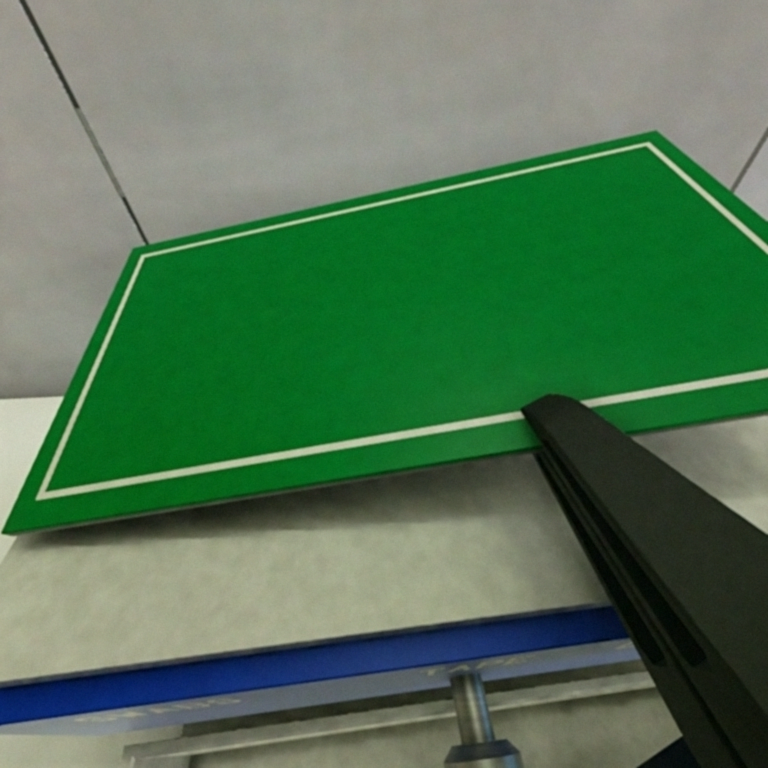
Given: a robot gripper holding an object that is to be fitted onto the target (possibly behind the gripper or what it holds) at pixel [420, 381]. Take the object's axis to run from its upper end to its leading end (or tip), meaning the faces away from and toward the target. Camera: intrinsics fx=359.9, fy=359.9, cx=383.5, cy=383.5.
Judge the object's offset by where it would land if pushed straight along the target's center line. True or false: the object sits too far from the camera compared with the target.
True

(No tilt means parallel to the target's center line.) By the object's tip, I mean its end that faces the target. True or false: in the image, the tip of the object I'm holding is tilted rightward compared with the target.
True

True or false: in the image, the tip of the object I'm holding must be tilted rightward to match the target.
False

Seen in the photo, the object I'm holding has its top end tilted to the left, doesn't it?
Yes

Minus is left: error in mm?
-9.2 mm

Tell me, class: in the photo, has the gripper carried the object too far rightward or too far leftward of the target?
It has carried it too far leftward.

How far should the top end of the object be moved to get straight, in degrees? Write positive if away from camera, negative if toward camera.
+11.9°

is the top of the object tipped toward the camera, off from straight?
yes
